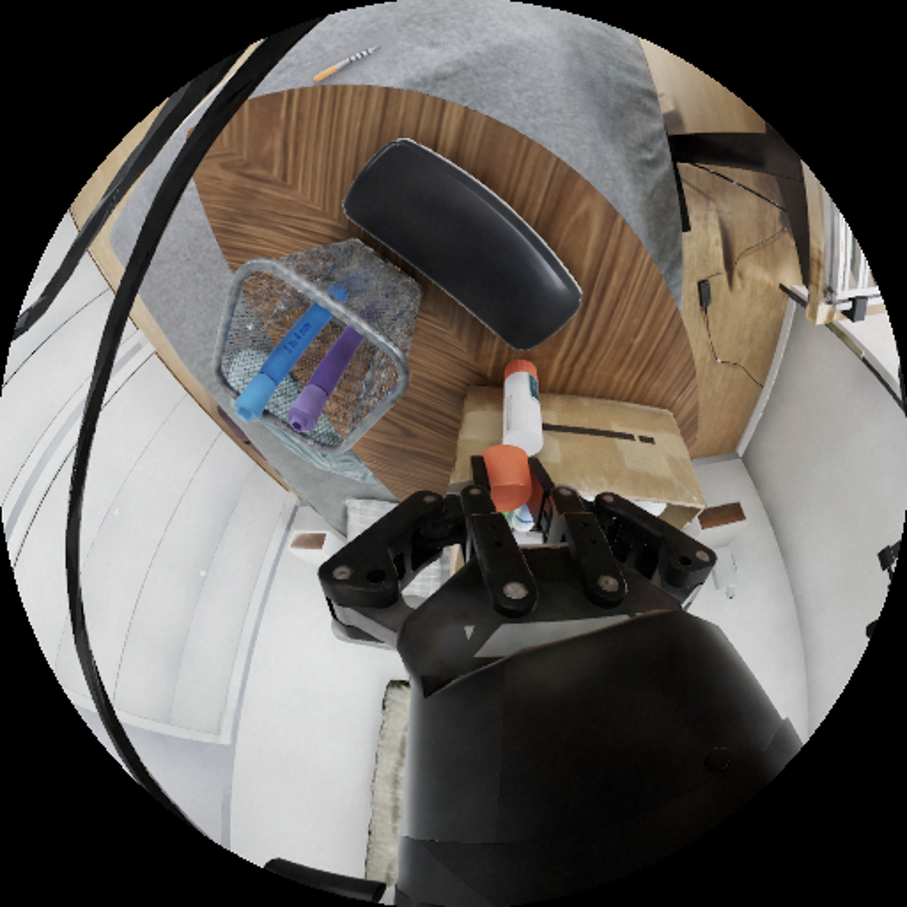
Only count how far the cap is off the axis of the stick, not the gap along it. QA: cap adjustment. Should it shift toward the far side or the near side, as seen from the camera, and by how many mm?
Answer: Far side, 16.8 mm
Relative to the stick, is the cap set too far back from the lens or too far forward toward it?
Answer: Too far forward toward the lens, 16.8 mm.
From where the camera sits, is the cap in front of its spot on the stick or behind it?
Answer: in front
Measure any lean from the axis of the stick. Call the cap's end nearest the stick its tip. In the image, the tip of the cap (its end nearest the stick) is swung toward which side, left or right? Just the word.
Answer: left
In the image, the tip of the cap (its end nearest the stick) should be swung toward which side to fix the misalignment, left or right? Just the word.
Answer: right
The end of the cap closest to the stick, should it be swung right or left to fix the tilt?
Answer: It should be swung right.
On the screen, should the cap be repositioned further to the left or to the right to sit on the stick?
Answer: It should be repositioned further to the right.
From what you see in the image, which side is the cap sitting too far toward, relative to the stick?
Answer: The left
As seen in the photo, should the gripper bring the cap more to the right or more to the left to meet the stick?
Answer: It should bring it more to the right.
